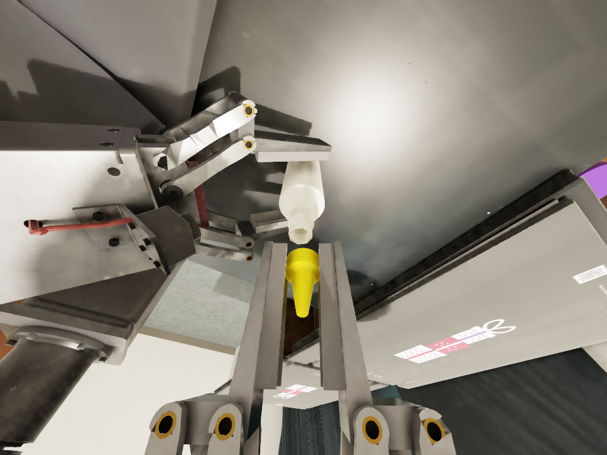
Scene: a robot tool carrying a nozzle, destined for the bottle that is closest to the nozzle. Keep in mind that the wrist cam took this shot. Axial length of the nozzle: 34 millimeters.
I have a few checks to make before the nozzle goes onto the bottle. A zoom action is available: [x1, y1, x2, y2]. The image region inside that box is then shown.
[240, 180, 400, 340]
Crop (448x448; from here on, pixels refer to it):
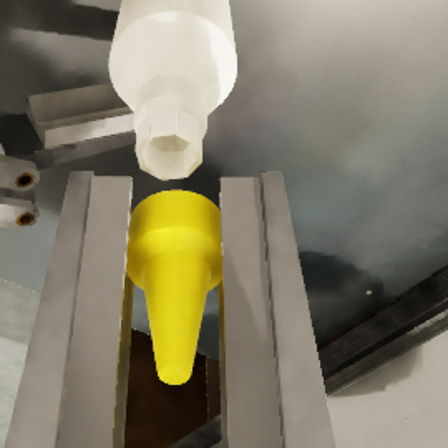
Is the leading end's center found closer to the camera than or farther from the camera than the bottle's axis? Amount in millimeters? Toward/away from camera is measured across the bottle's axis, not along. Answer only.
5.0 mm farther
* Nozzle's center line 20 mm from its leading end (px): (175,304)
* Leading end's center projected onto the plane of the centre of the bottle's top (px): (177,172)
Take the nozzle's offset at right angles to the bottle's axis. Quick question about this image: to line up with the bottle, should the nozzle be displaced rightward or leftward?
It should be displaced leftward.
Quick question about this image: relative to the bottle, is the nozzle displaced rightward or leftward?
It's displaced rightward.
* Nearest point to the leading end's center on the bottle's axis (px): (166,208)
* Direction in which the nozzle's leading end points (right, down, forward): [0.01, -0.56, 0.83]
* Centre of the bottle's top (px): (168,155)
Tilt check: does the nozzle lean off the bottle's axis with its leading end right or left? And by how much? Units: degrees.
0.1° left
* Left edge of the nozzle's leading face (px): (129,223)
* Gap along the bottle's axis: 16.1 mm
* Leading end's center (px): (176,224)
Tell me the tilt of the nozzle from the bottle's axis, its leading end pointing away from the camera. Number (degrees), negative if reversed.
4.3
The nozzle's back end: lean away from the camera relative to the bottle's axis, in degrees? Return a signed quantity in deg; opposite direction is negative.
-4.3
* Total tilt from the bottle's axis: 4.3°
